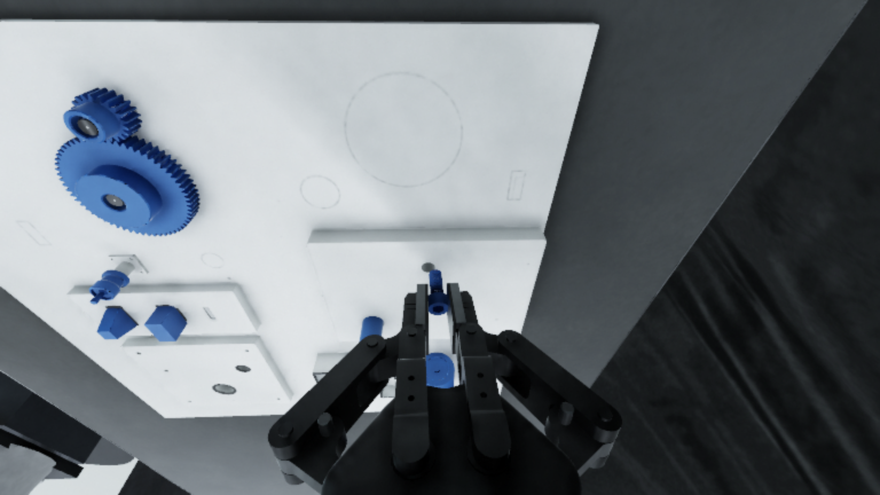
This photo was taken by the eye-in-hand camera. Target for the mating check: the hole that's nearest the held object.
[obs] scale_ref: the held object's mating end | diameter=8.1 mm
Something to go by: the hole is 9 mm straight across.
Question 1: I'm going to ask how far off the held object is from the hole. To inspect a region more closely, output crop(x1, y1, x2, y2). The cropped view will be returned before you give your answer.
crop(380, 230, 500, 350)
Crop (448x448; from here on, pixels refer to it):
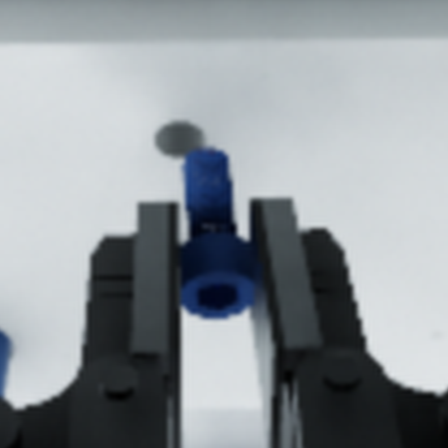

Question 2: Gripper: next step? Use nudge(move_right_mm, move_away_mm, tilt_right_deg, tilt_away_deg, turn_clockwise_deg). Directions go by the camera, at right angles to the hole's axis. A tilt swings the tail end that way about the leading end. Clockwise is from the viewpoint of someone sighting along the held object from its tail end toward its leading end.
nudge(-4.4, 2.3, -3, -3, 0)
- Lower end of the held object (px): x=205, y=161
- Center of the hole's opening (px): x=179, y=140
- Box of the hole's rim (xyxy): [154, 122, 204, 158]
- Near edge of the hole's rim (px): x=179, y=122
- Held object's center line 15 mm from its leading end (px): x=212, y=230
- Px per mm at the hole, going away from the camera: 4.0
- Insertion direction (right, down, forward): [-0.03, -0.66, 0.75]
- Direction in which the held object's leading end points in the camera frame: [-0.08, -0.69, 0.72]
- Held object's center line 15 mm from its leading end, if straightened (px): x=207, y=227
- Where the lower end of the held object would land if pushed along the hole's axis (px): x=204, y=130
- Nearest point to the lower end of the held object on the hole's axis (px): x=180, y=171
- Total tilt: 4°
